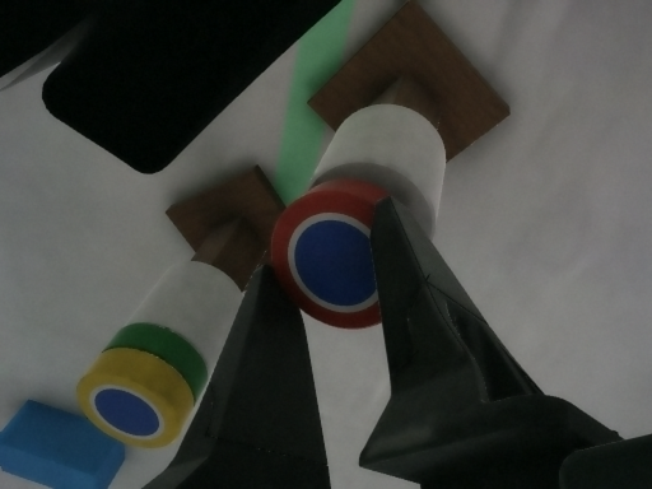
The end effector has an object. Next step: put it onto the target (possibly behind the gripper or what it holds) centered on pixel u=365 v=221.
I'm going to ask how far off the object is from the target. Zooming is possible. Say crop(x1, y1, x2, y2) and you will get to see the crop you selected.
crop(250, 150, 510, 410)
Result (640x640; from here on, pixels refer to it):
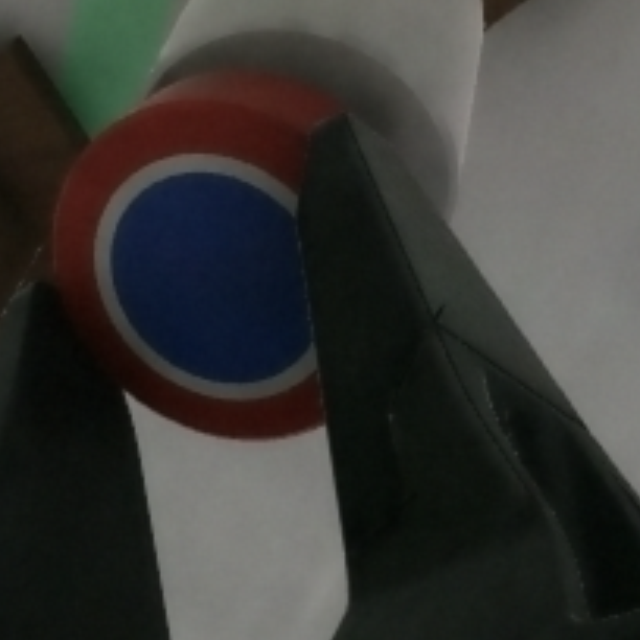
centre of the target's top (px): (286, 175)
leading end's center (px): (255, 236)
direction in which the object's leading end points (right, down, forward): [0.38, -0.37, 0.85]
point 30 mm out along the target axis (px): (233, 331)
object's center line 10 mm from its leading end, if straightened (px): (237, 287)
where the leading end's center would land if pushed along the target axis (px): (267, 203)
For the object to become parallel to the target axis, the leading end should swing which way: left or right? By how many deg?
left, 12°
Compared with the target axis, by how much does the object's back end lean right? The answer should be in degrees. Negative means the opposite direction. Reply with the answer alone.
-12
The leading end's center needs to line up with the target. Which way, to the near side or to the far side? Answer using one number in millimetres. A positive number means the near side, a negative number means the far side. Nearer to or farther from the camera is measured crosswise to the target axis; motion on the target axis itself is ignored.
4.7
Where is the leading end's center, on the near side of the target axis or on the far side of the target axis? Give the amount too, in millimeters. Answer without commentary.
far side, 4.7 mm
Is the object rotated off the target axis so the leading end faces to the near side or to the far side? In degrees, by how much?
far side, 8°
